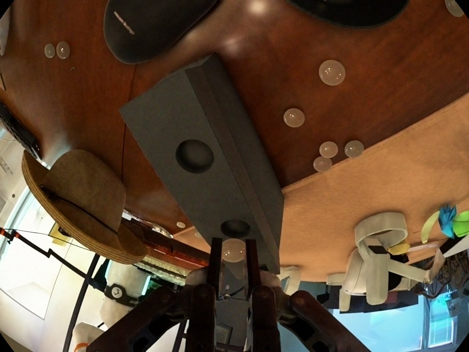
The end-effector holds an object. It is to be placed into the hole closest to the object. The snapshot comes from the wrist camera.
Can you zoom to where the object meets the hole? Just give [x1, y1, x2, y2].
[200, 200, 300, 300]
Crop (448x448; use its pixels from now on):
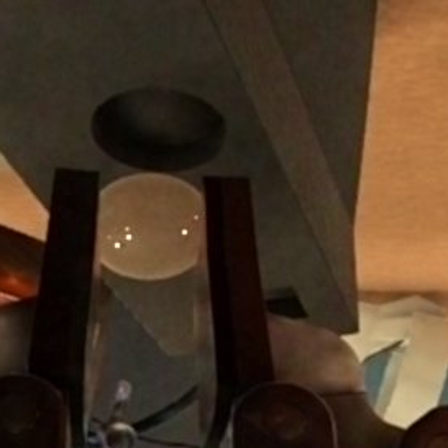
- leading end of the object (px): (149, 210)
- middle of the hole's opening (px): (158, 132)
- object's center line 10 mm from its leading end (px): (148, 254)
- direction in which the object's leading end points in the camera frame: [0.01, -0.35, 0.93]
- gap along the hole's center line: 12.9 mm
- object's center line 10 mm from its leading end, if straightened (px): (143, 264)
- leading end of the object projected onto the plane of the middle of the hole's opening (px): (156, 147)
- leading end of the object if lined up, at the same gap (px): (151, 196)
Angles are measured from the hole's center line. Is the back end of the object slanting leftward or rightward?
It slants rightward.
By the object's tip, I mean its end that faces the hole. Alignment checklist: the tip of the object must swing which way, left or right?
right
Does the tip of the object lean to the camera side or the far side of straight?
It leans to the far side, by 14.8°.
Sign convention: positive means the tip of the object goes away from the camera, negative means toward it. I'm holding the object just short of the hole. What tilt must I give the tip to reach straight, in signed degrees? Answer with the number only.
-14.8
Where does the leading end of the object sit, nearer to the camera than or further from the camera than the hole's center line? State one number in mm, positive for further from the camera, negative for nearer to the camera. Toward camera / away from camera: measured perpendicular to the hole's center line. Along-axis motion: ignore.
4.0
